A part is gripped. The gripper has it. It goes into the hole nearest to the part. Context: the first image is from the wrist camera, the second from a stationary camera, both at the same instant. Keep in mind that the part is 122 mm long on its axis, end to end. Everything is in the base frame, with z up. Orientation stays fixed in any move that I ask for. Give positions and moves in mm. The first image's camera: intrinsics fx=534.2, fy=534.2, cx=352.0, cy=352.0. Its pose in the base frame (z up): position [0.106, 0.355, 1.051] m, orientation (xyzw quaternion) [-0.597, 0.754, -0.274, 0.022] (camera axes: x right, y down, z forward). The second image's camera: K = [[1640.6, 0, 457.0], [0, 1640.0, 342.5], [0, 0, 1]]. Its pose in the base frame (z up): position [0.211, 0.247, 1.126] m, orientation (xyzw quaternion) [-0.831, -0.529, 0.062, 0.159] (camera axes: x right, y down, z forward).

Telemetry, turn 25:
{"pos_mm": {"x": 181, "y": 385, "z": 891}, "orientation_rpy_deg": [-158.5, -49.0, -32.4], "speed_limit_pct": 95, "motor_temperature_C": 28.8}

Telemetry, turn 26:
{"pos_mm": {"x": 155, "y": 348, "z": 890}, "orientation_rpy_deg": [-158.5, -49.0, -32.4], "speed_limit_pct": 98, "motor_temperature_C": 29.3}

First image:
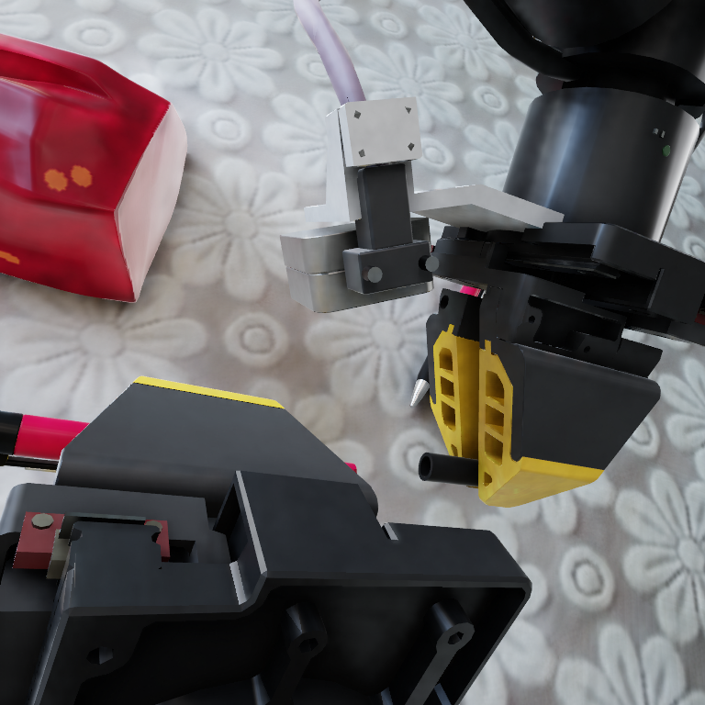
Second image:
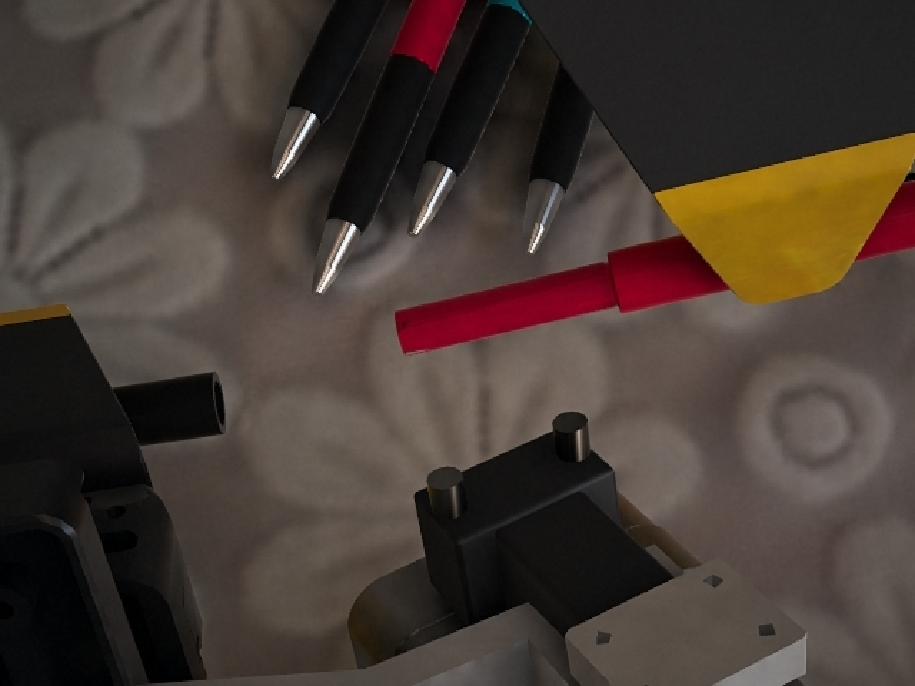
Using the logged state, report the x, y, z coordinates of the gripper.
{"x": 155, "y": 348, "z": 890}
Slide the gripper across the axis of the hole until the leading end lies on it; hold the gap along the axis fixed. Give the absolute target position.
{"x": 161, "y": 346, "z": 889}
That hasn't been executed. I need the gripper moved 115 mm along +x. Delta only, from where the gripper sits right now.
{"x": 115, "y": 0, "z": 0}
